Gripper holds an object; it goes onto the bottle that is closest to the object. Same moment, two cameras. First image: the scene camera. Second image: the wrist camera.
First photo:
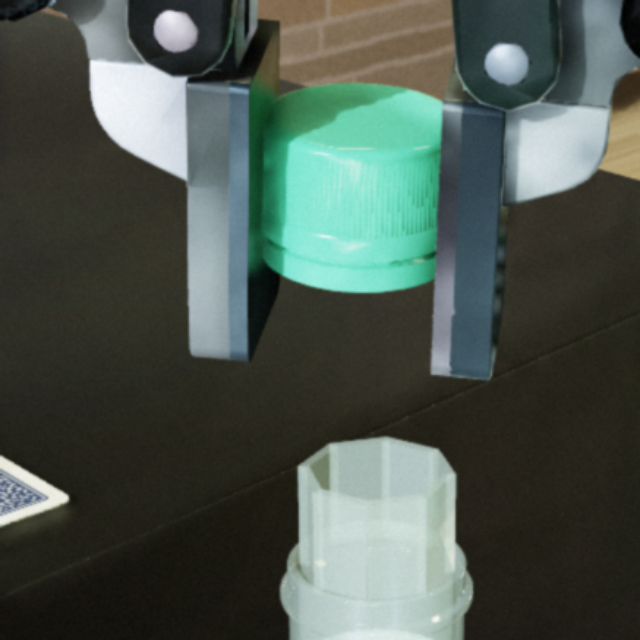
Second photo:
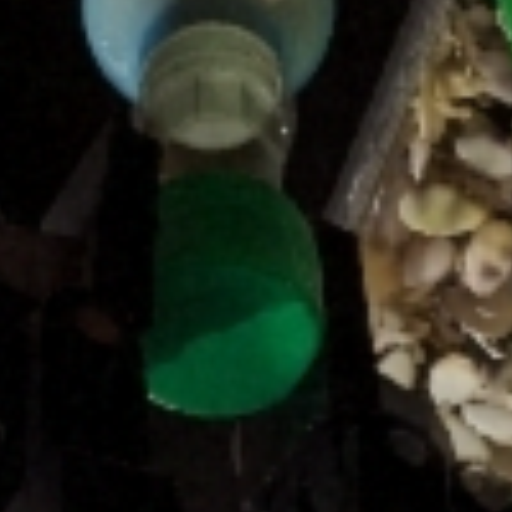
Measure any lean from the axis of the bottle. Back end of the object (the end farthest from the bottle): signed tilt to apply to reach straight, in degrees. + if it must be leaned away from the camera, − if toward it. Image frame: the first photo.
4°

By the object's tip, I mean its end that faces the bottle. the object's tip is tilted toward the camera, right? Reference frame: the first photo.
no

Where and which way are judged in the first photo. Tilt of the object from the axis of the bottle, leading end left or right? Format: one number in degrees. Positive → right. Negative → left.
-1

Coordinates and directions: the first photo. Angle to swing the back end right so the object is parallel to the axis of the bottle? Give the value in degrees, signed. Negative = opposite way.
-1

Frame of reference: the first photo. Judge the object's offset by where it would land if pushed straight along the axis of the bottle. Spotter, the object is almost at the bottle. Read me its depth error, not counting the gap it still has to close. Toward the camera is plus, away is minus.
-3.5 mm

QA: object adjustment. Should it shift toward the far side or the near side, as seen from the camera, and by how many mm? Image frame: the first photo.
Near side, 3.5 mm

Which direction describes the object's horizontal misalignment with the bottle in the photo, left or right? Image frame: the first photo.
Left

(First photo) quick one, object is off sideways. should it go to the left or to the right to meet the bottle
to the right
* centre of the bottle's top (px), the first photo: [376, 470]
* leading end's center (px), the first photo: [358, 251]
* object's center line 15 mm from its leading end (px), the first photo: [361, 141]
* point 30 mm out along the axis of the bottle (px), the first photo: [376, 256]
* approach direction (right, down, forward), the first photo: [-0.03, 0.91, 0.42]
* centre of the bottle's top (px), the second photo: [216, 173]
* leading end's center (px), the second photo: [214, 252]
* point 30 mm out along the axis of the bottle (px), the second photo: [221, 281]
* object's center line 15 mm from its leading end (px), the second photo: [217, 324]
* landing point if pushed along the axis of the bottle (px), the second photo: [210, 149]
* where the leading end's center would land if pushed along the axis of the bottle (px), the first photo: [359, 458]

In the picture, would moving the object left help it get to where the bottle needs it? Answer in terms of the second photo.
No

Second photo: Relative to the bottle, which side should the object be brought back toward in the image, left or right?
Right
